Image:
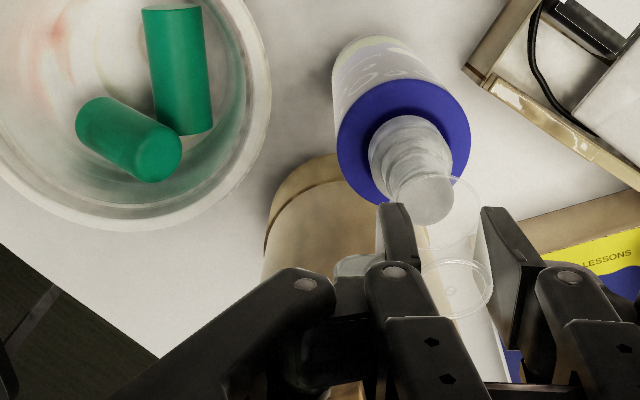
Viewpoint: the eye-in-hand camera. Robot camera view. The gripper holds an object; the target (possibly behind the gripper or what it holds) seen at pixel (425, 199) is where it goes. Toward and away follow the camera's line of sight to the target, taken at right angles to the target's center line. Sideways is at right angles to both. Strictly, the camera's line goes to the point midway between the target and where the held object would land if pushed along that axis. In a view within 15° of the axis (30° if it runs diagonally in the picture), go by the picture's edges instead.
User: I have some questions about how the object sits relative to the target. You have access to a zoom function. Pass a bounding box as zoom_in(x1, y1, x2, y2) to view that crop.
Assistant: zoom_in(320, 140, 500, 320)
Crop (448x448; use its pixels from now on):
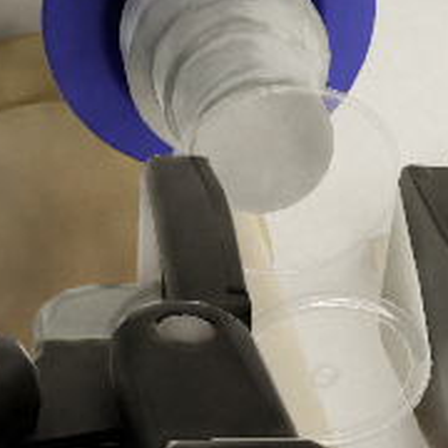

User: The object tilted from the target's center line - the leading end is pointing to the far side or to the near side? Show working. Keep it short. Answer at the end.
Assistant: If it were straight, the object would be seen about 25° from end-on
It's seen about 37° from end-on
Its back end leans 37 - 25 = 12° to the far side, so its leading end points to the near side
=> Near side

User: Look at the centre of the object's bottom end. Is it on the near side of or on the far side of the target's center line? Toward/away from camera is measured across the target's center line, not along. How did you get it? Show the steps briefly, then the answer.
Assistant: Leading end at (282, 181), target at (262, 148)
Gap along the axis ≈ 4.5 mm
Pushed straight on, it lands at (276, 167)
Its miss has a component of 22.3 px to the far side
Scale that way ≈ 7.64 px/mm
Offset = 22.3 / 7.64 = 2.9 mm
=> Far side
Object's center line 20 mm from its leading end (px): (306, 292)
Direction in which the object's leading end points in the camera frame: [0.02, -0.57, 0.82]
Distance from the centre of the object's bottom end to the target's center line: 3.0 mm
